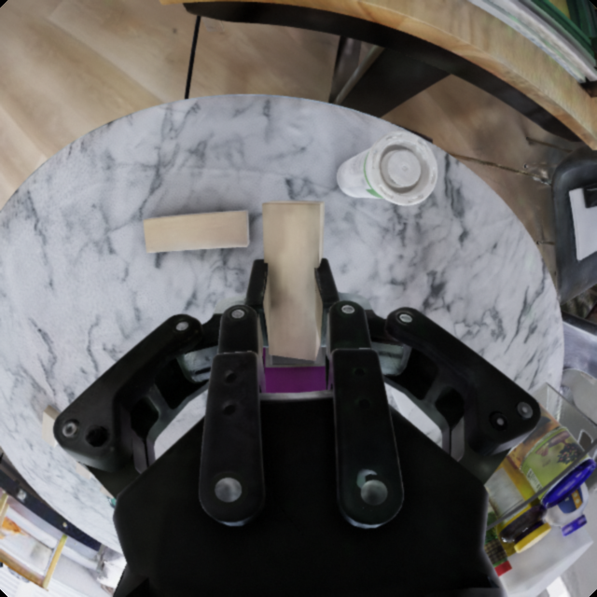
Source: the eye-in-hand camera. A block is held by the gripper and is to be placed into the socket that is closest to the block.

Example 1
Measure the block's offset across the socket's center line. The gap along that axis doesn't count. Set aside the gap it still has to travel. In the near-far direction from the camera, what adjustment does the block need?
Move it farther from the camera.
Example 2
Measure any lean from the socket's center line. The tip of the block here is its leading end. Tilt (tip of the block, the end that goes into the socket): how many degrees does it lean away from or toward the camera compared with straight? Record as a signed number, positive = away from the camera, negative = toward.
-26°
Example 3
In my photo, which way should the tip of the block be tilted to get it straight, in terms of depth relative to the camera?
Away from the camera
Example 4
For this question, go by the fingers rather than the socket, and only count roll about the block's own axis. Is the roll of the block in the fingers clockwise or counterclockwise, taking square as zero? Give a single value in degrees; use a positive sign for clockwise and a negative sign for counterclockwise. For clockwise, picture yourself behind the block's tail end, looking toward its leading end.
15
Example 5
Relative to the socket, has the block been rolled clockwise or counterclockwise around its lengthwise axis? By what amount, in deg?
clockwise, 16°
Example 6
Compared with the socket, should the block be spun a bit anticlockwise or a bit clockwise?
anticlockwise
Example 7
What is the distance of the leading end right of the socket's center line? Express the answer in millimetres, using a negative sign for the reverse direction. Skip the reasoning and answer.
-0.4
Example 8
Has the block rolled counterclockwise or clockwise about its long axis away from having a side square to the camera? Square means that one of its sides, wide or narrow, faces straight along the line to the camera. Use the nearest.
clockwise
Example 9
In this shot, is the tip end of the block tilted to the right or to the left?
It's tilted to the right.
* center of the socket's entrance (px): (295, 349)
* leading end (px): (295, 350)
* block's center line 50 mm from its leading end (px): (294, 257)
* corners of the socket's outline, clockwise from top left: (270, 335), (319, 334), (323, 363), (270, 364)
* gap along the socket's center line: 5.2 mm
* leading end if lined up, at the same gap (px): (296, 344)
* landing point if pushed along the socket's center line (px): (294, 354)
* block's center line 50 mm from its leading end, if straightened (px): (298, 285)
